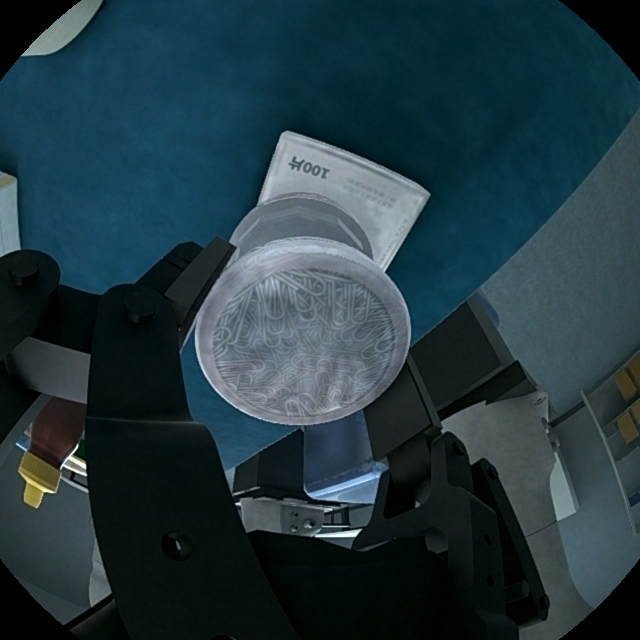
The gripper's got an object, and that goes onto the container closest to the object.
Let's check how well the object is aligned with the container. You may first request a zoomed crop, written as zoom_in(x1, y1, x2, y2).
zoom_in(120, 110, 460, 450)
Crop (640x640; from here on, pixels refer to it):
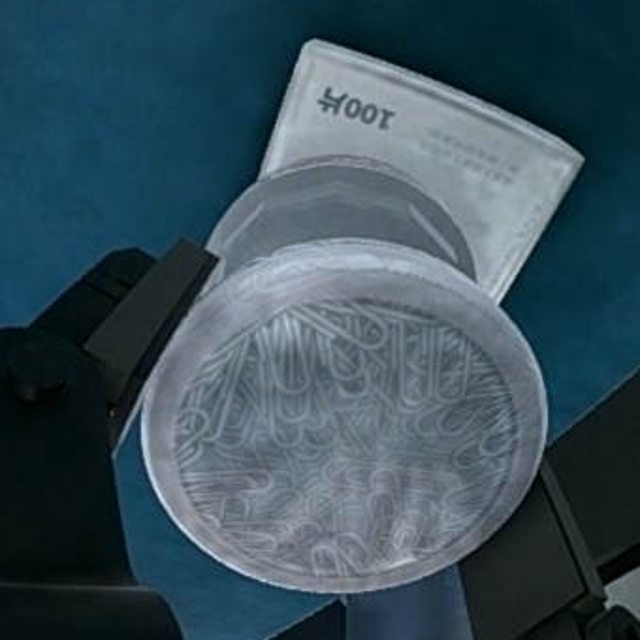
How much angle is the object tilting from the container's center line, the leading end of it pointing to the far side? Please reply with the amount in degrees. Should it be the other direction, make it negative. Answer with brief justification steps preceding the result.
Leading end at (344,428)
10 mm back along its center line: (348,466)
If it were straight, that would be at (343,476)
The difference has a component of 9.2 px to the near side
At about 4.28 px/mm, that's 9.2 / 4.28 = 2.1 mm
Its back end leans asin(2.1 / 10) = 12° that way, so its leading end points to the far side
=> 12
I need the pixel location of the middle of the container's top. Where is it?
(335,321)
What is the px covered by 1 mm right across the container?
4.8
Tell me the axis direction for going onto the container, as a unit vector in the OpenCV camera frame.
[-0.02, -0.67, 0.74]
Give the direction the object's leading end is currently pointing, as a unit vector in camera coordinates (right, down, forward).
[-0.11, -0.50, 0.86]
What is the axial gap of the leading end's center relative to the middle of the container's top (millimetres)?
31.0 mm
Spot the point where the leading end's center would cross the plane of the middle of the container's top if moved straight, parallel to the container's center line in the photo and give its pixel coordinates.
(349,321)
